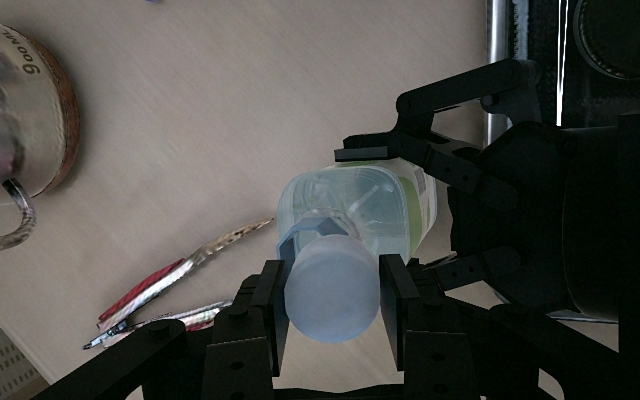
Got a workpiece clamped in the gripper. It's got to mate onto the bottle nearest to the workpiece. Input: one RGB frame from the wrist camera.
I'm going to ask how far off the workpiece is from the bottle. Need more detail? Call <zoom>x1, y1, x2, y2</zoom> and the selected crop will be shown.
<zoom>250, 160, 450, 360</zoom>
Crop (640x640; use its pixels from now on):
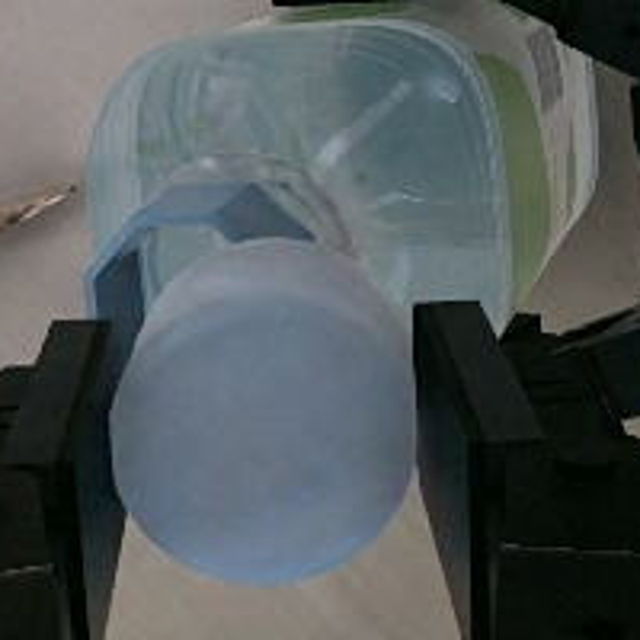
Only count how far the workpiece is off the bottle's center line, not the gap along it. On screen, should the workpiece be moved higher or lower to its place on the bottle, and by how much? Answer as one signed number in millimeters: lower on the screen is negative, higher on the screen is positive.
+2.5 mm
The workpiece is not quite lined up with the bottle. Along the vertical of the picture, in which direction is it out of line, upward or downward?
Downward
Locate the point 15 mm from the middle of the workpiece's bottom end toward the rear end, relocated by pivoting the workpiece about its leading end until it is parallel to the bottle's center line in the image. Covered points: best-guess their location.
(236, 422)
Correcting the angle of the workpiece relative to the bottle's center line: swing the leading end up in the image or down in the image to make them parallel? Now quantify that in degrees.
0 degrees
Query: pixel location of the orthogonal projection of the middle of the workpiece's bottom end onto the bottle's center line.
(161, 339)
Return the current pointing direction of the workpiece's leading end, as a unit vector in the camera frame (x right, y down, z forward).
[0.01, -0.21, 0.98]
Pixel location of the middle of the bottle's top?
(184, 315)
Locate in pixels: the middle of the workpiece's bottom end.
(274, 372)
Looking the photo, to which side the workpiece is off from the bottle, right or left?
Right
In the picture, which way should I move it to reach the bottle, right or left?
left
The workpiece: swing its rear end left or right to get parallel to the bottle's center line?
left
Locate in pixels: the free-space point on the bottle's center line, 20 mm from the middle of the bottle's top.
(126, 373)
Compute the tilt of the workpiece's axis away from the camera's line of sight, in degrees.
22
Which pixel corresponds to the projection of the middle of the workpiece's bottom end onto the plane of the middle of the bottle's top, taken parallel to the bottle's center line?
(292, 347)
